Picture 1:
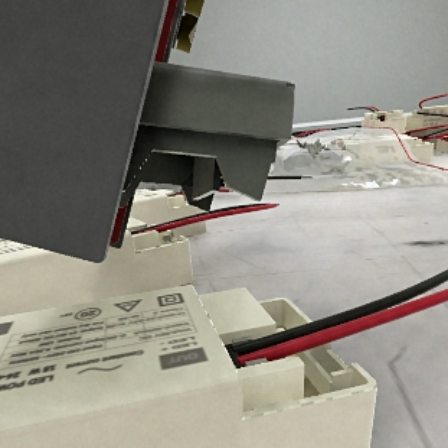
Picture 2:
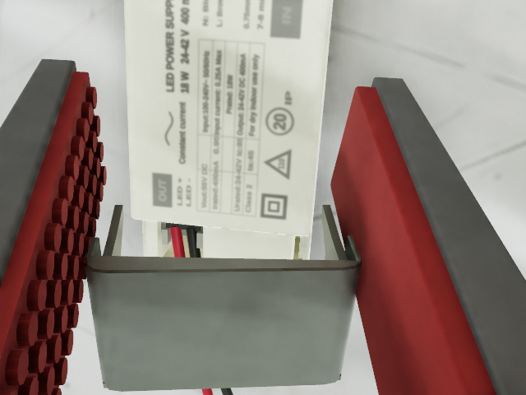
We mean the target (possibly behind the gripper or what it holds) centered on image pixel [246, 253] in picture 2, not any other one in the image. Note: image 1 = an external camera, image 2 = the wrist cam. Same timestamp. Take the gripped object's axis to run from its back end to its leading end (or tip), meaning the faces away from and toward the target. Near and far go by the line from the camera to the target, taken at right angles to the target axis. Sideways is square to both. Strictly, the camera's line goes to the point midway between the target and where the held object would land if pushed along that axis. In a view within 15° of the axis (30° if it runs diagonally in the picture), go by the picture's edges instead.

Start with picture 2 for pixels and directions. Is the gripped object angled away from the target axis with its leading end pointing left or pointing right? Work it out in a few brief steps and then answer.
Leading end at [223, 256]
10 mm back along its center line: [225, 295]
If it were straight, that would be at [211, 284]
The difference has a component of 17.1 px right
At about 6.26 px/mm, that's 17.1 / 6.26 = 2.7 mm
Its back end leans asin(2.7 / 10) = 16° that way, so its leading end points left
Final answer: left

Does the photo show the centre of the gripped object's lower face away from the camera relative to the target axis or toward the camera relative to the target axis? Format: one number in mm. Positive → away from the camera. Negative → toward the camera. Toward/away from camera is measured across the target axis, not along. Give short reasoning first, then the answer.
Picture 2: leading end at [223, 256], target at [246, 253]
Picture 1: leading end at [172, 207], target at [231, 307]
Let g be the gap along the axis, d the offset away from picture 2's camera, and s the offset to the right in picture 2
s ≈ -4.0 mm
In picture 2 it looks 2.0 mm out along the axis: 0.46 g + 0.89 d + 0.03 s = 2.0
In picture 1 it looks 19.2 mm out along the axis: 0.9 g - 0.03 d + 0.44 s = 19.2
Solving: g = 23.0 mm, d = -9.5 mm
Final answer: -9.5

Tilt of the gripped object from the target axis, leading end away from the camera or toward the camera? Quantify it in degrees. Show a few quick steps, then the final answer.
Leading end at [223, 256]
10 mm back along its center line: [225, 295]
If it were straight, that would be at [211, 284]
The difference has a component of 6.5 px away from the camera
At about 5.42 px/mm, that's 6.5 / 5.42 = 1.2 mm
Its back end leans asin(1.2 / 10) = 7° that way, so its leading end points toward the camera
Final answer: toward, 7°

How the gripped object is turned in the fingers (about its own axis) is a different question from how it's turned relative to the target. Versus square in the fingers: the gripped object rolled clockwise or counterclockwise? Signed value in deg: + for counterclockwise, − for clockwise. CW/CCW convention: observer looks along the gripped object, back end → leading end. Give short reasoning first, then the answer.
Across its leading end, its midline runs from [120, 258] to [322, 255]
Square in the fingers, that would run from [120, 255] to [322, 258]
So it's rolled about 2° counterclockwise
Final answer: 2

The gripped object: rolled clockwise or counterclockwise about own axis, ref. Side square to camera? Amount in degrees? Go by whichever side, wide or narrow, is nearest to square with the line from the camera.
clockwise, 3°
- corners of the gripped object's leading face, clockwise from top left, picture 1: [108, 193], [261, 205], [208, 215], [114, 208]
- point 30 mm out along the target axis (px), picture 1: [221, 161]
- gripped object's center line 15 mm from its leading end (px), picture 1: [176, 121]
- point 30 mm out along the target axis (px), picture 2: [218, 329]
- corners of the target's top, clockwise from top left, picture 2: [202, 222], [293, 231], [289, 283], [202, 275]
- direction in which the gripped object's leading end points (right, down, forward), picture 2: [-0.08, -0.53, 0.85]
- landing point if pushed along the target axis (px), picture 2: [244, 210]
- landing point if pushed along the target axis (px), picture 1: [186, 317]
